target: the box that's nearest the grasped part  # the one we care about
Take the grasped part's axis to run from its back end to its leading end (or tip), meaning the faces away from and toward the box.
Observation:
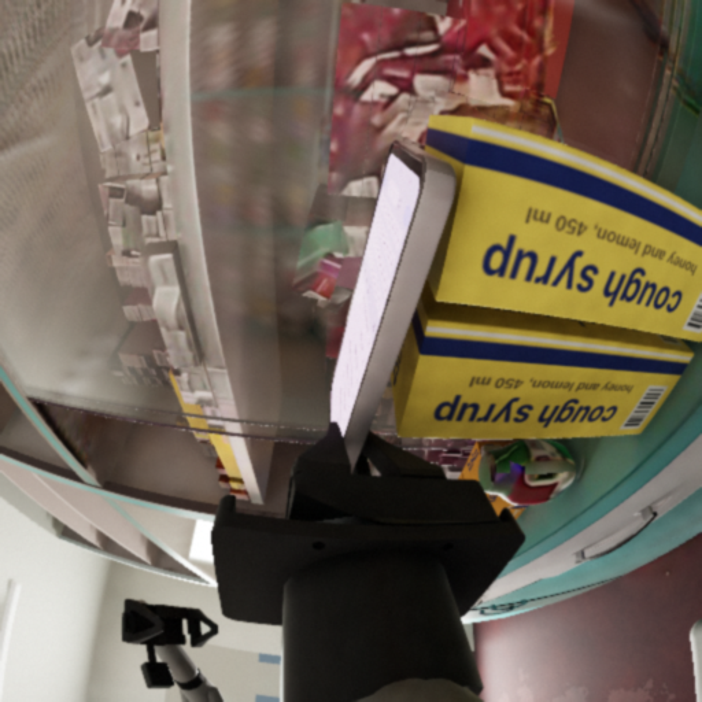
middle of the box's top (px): [402, 340]
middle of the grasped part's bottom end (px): [380, 328]
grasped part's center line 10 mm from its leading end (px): [360, 325]
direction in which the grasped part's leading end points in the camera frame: [0.98, 0.14, 0.15]
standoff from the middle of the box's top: 13 mm
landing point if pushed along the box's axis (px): [406, 330]
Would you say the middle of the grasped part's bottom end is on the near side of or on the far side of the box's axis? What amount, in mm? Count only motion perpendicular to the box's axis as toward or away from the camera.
Unclear from this view: probably between 17 mm to the near side and 2 mm to the near side. I'd look again from closer, or from another side.
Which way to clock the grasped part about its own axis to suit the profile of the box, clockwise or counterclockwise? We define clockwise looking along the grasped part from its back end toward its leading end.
counterclockwise
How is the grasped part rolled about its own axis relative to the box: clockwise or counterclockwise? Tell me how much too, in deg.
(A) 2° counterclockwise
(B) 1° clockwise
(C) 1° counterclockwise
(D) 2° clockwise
D
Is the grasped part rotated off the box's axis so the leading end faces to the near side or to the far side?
far side
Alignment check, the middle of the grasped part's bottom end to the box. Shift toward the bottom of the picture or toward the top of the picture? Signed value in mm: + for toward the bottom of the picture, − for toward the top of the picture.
5
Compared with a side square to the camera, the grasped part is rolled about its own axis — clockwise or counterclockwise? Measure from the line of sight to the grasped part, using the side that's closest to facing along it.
clockwise
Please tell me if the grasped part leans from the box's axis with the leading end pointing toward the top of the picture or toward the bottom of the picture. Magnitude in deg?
down, 4°
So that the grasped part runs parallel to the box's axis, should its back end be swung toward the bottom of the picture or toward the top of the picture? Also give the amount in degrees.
down, 4°
